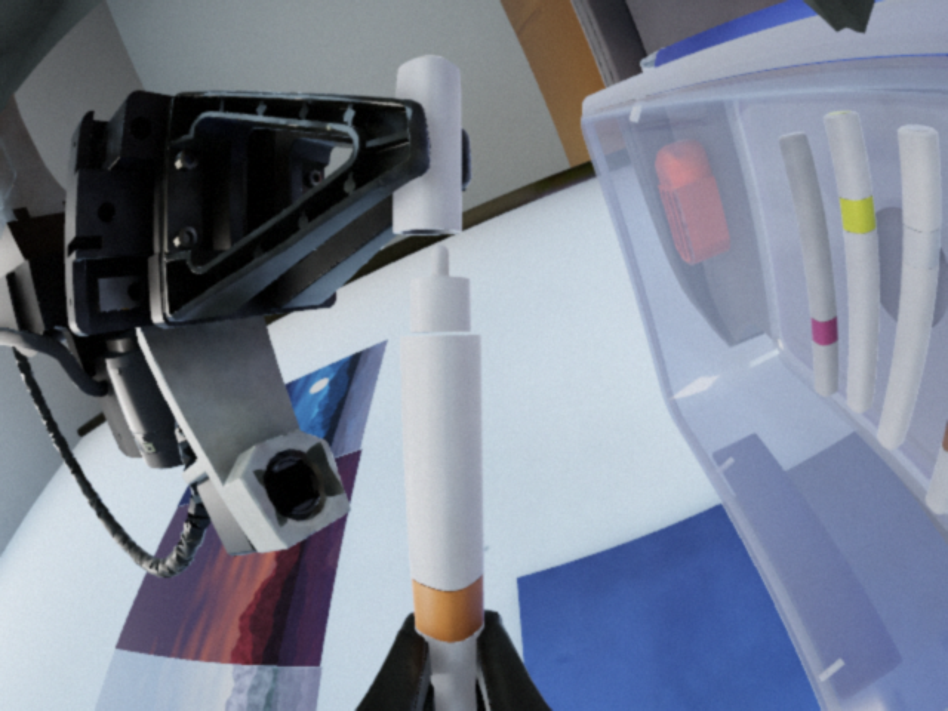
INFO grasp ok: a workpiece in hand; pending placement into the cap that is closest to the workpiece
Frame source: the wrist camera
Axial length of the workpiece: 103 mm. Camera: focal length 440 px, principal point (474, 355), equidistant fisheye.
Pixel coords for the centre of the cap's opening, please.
(427, 232)

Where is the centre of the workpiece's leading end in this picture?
(440, 244)

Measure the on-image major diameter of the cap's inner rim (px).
55 px

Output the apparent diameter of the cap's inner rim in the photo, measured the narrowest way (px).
6 px

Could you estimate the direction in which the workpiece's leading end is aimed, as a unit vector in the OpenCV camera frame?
[-0.01, -1.00, -0.04]

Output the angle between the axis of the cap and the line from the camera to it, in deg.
84°

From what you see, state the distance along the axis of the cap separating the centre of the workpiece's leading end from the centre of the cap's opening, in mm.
4 mm

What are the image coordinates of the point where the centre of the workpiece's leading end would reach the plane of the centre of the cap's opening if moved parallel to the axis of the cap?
(440, 224)

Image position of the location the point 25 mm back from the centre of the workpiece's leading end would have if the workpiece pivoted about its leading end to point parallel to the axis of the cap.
(442, 386)

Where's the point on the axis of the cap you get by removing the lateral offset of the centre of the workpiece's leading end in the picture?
(427, 249)

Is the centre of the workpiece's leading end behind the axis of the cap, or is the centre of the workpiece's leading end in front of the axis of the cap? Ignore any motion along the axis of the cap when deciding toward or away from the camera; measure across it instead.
in front

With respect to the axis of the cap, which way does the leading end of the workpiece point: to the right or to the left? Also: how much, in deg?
0°

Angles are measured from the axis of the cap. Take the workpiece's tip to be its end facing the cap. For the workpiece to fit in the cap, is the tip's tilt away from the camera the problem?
Yes

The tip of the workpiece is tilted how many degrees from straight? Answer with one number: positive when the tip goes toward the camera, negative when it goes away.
-8°
